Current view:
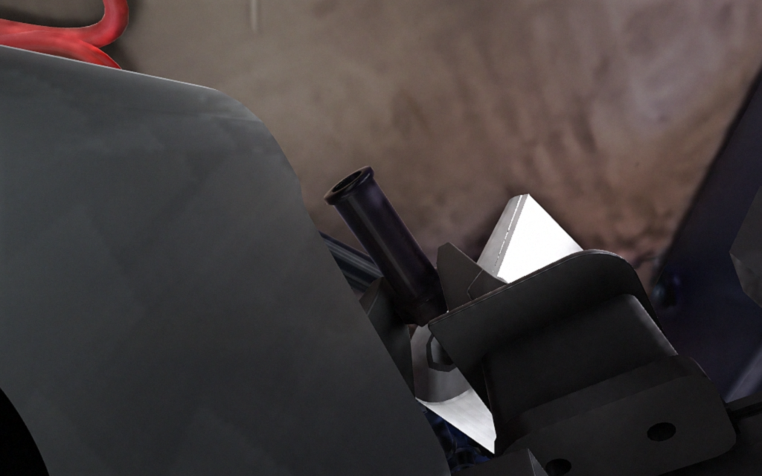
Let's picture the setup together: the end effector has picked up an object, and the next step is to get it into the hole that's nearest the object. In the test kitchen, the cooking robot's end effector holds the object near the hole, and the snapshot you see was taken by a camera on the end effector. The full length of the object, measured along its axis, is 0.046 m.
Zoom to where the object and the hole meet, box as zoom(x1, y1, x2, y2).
zoom(280, 160, 550, 430)
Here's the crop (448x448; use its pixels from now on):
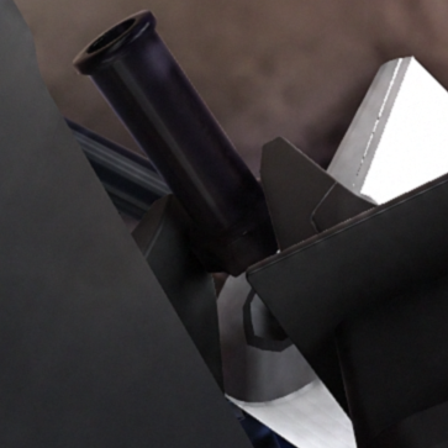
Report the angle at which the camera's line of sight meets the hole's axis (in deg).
56°
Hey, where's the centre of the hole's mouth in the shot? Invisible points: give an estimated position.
(292, 289)
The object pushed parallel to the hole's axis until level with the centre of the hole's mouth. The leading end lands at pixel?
(289, 270)
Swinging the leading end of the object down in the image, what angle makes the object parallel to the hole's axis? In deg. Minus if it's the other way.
-14
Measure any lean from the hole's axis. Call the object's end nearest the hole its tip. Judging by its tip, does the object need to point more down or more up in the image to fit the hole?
up
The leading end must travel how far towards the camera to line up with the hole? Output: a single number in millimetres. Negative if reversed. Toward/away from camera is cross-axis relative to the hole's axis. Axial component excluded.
4.4
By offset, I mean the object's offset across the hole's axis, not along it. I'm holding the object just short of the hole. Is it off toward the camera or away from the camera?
It's off away from the camera.
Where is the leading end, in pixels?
(253, 241)
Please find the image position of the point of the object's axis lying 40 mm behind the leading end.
(130, 65)
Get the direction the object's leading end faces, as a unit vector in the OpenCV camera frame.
[0.54, 0.78, 0.31]
